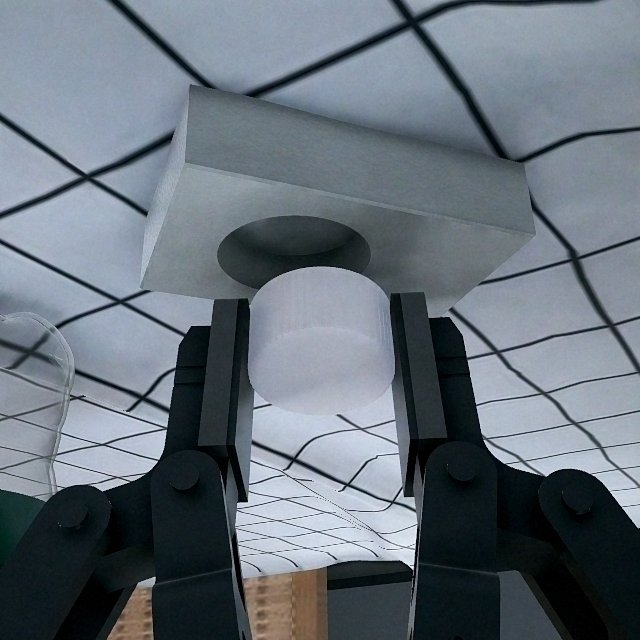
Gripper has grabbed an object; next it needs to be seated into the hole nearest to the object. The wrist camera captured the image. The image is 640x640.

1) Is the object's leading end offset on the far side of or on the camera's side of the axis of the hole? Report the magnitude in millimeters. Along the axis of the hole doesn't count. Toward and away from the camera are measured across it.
Far side, 12.7 mm
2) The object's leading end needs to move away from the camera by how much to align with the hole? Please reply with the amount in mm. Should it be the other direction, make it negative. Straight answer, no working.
-12.7
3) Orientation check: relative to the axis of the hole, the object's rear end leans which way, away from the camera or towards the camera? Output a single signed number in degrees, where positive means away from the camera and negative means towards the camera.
-15
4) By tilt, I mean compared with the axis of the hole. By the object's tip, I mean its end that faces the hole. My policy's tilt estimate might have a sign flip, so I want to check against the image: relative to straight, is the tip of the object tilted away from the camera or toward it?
The tip is tilted away from the camera.
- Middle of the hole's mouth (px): (294, 258)
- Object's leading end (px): (320, 315)
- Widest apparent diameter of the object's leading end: 142 px
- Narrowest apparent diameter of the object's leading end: 93 px
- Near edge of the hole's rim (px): (292, 215)
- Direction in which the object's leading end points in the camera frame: [-0.02, -0.76, 0.65]
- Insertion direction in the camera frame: [-0.02, -0.90, 0.44]
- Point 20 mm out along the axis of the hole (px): (295, 345)
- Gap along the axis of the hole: 7.3 mm
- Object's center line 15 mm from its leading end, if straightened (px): (321, 378)
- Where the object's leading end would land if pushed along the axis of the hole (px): (319, 286)
